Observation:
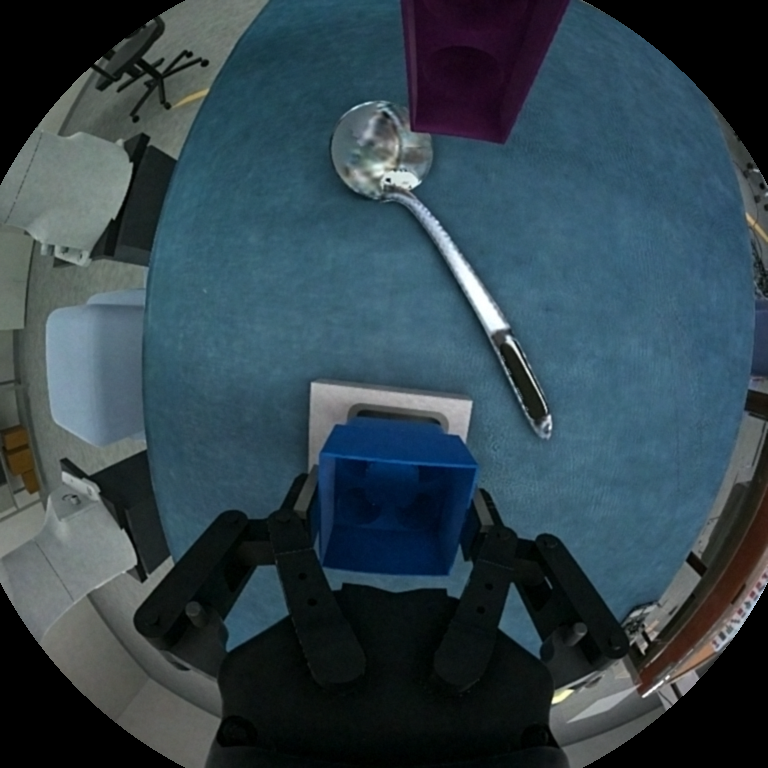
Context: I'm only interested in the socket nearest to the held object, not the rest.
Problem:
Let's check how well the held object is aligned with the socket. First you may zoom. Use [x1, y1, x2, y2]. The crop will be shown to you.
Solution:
[310, 360, 500, 550]
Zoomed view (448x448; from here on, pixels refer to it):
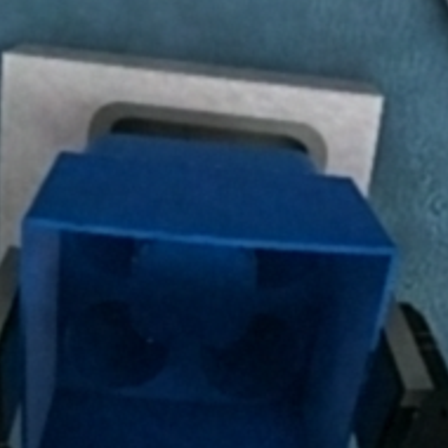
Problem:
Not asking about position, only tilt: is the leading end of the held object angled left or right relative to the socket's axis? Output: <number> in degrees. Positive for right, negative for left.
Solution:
-6
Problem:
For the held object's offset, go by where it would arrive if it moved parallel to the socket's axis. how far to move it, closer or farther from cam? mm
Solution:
farther, 5 mm
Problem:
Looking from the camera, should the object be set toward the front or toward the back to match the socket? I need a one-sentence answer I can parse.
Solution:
It should be set toward the back.
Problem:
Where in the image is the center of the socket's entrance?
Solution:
[198, 225]
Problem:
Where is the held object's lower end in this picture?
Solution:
[191, 252]
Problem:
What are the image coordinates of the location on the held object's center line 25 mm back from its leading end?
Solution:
[192, 302]
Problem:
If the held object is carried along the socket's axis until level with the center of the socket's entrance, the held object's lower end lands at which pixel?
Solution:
[200, 208]
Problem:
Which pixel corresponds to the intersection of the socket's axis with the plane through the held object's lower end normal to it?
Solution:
[188, 271]
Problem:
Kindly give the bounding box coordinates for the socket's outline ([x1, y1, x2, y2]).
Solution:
[91, 113, 316, 324]
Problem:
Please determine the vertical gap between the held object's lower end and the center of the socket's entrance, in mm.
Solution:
31
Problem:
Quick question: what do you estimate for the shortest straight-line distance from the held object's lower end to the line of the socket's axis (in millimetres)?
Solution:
5
